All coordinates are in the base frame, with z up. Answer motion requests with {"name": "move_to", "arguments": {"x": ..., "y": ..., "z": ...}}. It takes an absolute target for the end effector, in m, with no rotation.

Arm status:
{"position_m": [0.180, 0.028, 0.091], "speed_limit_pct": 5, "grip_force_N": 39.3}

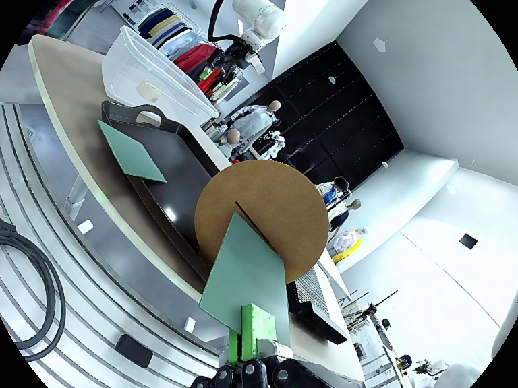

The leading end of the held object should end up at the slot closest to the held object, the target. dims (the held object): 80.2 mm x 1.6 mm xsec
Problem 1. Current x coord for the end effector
0.180
